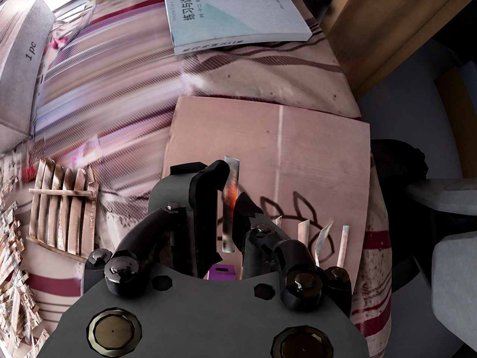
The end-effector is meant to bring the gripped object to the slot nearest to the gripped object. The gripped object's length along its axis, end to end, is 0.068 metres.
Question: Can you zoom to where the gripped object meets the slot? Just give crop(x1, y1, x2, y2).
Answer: crop(180, 200, 280, 300)
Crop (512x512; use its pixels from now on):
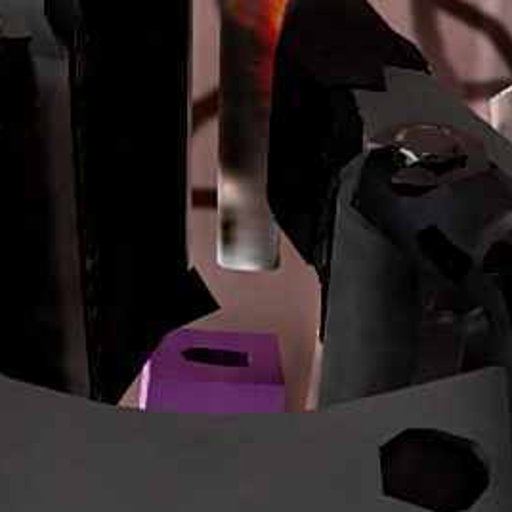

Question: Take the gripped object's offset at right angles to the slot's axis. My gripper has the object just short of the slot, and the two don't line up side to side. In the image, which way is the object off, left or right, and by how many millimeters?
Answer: Right, 2.1 mm

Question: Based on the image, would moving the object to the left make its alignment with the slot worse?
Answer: No

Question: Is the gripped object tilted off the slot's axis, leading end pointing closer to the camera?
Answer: No

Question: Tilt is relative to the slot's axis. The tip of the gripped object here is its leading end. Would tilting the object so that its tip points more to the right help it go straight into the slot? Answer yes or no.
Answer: no

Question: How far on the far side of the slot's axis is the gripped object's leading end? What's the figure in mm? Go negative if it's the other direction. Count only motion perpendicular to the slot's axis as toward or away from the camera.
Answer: 10.3

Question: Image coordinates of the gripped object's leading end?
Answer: [248, 266]

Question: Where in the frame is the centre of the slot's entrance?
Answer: [218, 357]

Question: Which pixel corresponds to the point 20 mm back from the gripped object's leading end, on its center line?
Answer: [254, 147]

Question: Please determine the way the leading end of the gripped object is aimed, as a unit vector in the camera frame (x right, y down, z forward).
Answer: [-0.06, 0.94, 0.34]

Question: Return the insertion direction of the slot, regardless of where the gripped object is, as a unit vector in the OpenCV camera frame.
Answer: [-0.15, 0.96, 0.23]

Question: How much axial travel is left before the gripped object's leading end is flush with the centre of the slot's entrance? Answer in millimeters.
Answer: 8.6 mm

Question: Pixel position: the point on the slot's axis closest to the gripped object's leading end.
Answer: [226, 306]

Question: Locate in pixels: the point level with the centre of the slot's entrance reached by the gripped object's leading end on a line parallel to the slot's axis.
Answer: [240, 315]
